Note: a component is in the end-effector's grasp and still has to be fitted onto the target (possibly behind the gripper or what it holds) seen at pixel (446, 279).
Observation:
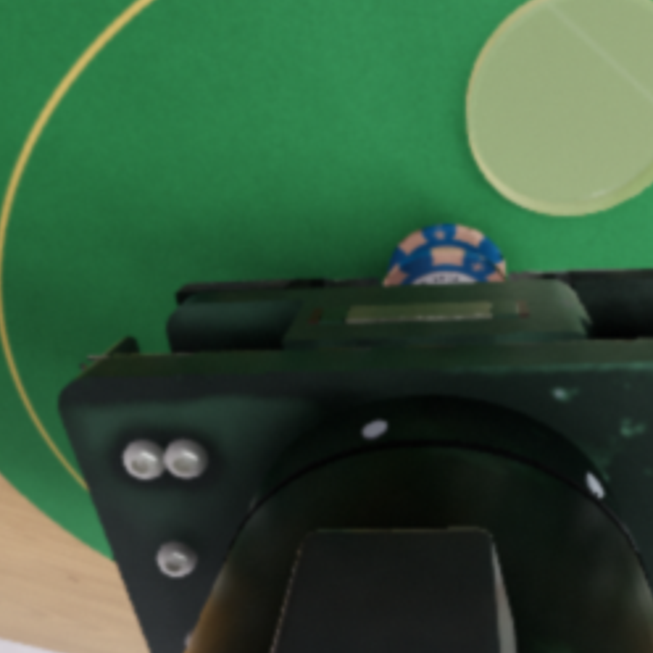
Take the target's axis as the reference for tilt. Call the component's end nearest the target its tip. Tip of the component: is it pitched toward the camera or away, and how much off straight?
Toward, 6°
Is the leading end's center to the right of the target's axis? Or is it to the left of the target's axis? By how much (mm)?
0 mm
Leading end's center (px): (445, 295)
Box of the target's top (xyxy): [388, 228, 505, 324]
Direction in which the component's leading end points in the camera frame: [0.01, -0.70, 0.72]
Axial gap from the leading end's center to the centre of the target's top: 13 mm
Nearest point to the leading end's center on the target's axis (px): (446, 303)
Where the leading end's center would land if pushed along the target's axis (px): (445, 271)
